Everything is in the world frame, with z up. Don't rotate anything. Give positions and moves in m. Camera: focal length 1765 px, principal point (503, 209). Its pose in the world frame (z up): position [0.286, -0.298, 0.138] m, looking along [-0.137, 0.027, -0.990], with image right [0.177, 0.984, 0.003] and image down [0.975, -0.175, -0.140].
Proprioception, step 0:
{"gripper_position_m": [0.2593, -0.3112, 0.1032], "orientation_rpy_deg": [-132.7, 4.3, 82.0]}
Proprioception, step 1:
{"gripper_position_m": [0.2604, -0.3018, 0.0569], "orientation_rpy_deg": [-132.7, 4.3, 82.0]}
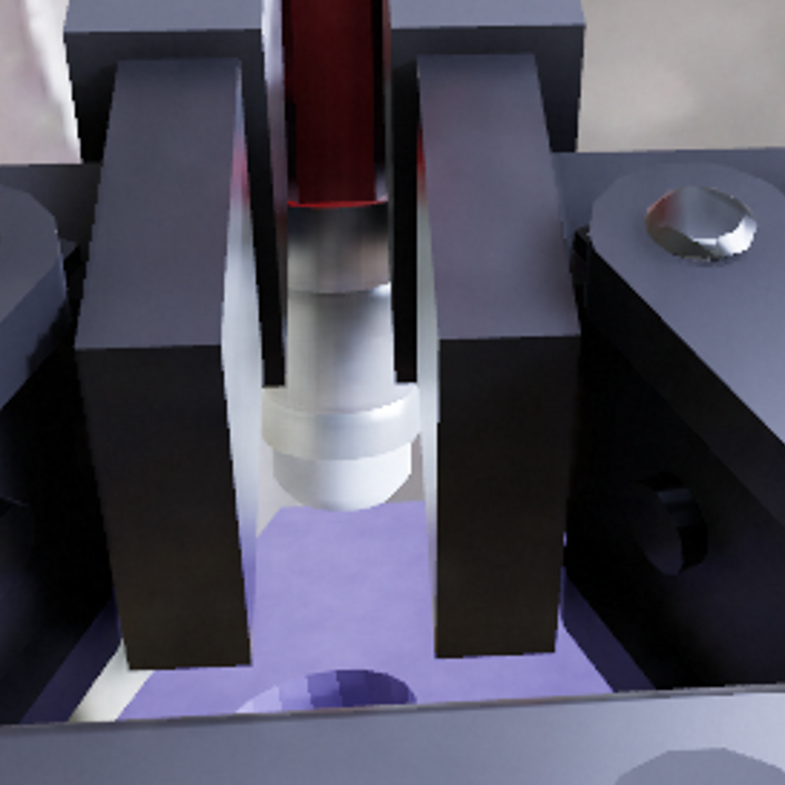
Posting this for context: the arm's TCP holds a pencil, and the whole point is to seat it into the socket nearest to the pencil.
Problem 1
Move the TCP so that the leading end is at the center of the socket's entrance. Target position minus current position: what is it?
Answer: [0.0115, -0.0036, -0.0047]
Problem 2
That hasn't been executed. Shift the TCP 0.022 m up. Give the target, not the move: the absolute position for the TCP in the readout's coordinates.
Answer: [0.2604, -0.3018, 0.0789]
